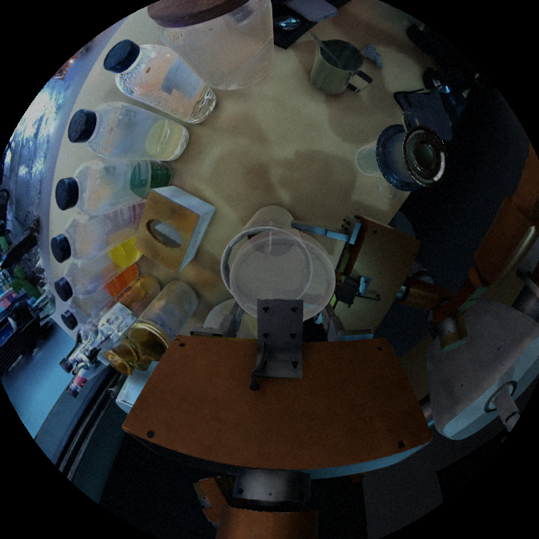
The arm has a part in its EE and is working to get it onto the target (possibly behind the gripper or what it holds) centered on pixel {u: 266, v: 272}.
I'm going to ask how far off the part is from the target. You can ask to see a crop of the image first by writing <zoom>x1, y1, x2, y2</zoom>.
<zoom>160, 170, 380, 390</zoom>
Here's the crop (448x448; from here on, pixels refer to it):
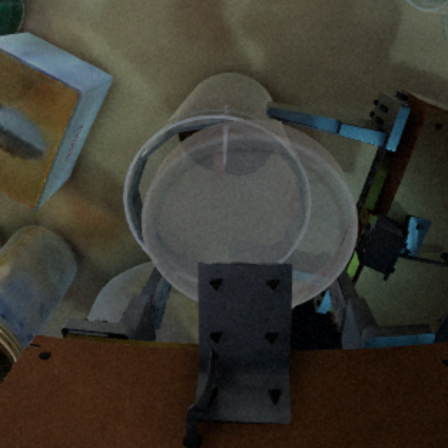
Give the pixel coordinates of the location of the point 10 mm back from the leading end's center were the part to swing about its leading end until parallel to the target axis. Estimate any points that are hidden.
(250,227)
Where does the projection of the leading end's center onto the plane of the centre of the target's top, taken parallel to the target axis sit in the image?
(249,209)
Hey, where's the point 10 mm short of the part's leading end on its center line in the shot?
(249,228)
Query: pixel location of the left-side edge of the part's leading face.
(149,209)
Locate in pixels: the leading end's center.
(249,217)
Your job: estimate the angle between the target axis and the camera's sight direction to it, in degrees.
27
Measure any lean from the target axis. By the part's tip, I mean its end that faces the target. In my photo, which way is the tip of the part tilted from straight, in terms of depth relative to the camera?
Toward the camera
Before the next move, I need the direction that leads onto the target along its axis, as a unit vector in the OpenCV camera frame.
[0.05, -0.43, 0.90]
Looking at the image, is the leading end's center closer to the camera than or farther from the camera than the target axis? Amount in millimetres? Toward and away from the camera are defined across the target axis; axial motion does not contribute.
1.4 mm closer
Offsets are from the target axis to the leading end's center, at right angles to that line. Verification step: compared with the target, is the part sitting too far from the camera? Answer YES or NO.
NO
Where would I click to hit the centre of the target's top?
(216,209)
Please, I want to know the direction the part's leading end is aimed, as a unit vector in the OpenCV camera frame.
[0.08, -0.51, 0.86]
